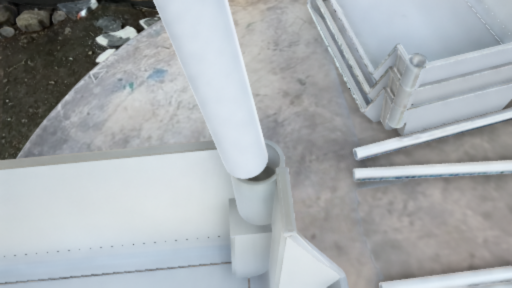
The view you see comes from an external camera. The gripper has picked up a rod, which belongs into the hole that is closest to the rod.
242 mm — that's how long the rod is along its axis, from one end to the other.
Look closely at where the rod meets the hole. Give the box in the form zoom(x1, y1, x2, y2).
zoom(160, 70, 330, 240)
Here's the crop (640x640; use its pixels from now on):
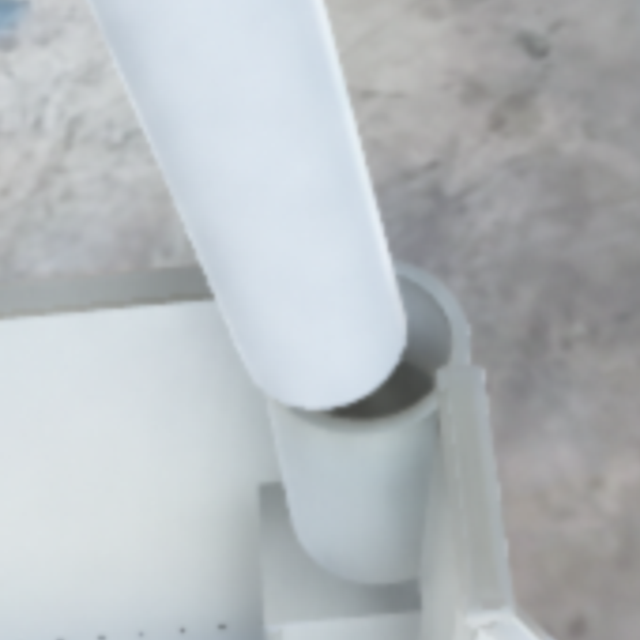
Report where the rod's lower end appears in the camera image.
(324, 336)
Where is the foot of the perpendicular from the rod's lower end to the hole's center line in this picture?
(362, 329)
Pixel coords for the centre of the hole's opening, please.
(363, 342)
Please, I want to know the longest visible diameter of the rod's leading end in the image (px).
168
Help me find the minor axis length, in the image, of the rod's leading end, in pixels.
142
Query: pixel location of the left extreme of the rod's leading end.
(242, 351)
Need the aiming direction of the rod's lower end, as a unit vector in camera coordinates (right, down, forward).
[0.15, 0.53, 0.83]
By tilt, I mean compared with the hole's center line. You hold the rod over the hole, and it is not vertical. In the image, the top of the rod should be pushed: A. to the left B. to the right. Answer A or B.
B
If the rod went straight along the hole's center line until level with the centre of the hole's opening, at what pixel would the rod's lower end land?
(326, 348)
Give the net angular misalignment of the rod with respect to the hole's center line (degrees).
6
